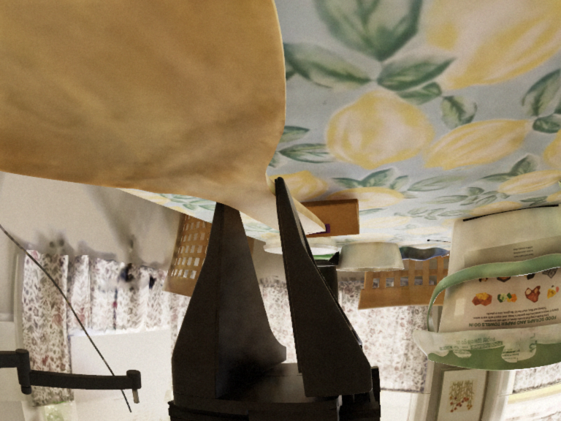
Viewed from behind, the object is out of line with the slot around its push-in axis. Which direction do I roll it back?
Clockwise
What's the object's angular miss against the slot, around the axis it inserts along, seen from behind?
8 degrees counterclockwise
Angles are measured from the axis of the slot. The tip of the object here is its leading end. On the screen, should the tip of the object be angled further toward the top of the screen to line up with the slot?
Yes
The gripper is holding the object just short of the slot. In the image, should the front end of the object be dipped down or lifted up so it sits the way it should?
up
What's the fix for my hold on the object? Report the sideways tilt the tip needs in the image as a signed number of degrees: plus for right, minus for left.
2°
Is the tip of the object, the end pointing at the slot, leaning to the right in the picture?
No
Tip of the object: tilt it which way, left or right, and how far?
2° to the right
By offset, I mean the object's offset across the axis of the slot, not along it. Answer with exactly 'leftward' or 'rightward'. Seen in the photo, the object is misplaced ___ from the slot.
rightward
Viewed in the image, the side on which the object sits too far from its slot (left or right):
Right
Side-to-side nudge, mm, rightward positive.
-2 mm
